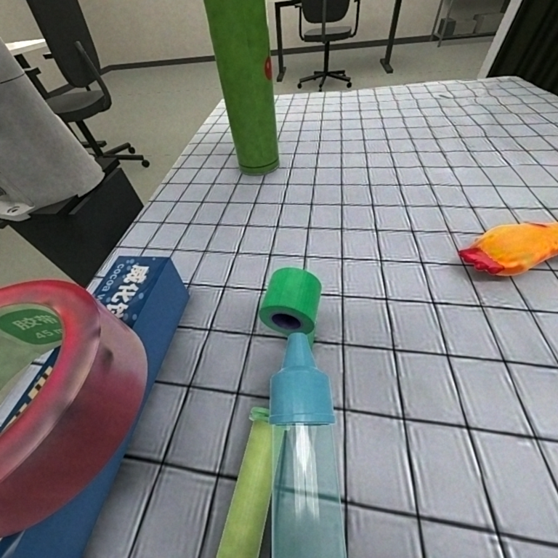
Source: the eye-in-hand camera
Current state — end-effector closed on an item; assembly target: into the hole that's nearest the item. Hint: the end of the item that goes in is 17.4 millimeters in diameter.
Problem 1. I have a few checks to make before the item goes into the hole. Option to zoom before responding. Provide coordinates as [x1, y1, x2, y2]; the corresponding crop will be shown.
[240, 270, 410, 440]
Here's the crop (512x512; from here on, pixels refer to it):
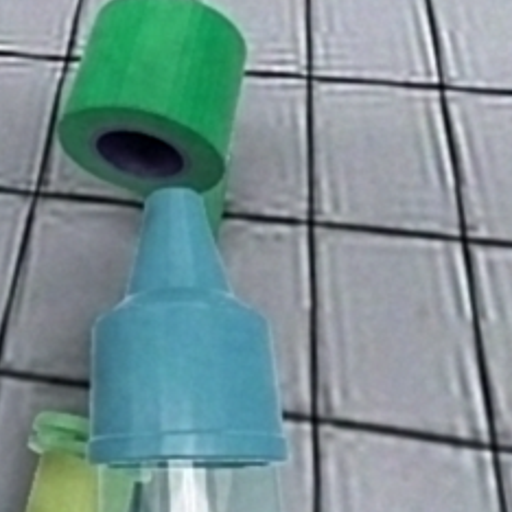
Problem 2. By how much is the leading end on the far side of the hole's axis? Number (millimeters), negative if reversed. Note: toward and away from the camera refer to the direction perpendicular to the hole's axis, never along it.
-5
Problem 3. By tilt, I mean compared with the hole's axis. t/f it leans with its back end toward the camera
false
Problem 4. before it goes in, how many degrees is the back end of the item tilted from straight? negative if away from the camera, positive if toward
-4°
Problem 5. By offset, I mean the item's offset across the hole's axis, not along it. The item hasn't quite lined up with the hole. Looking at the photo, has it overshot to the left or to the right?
It has overshot to the right.
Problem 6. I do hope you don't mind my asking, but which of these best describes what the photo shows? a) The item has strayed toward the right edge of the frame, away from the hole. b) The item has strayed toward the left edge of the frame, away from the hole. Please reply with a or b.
a
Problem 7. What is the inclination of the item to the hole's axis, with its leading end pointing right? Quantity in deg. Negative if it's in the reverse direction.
-15
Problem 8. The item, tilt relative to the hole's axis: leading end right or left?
Left
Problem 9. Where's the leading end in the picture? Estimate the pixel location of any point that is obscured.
[173, 195]
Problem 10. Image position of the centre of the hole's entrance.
[139, 154]
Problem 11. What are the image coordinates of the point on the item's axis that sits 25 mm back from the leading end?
[180, 324]
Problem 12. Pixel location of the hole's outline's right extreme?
[183, 166]
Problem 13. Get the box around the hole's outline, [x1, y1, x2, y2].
[96, 129, 183, 177]
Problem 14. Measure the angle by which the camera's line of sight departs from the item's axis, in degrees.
70
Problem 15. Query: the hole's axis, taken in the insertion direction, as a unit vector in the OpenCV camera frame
[0.25, -0.77, 0.60]
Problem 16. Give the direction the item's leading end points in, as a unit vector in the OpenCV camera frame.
[-0.01, -0.84, 0.54]
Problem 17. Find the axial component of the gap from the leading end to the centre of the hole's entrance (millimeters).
10
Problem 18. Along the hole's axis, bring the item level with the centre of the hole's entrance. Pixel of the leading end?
[182, 153]
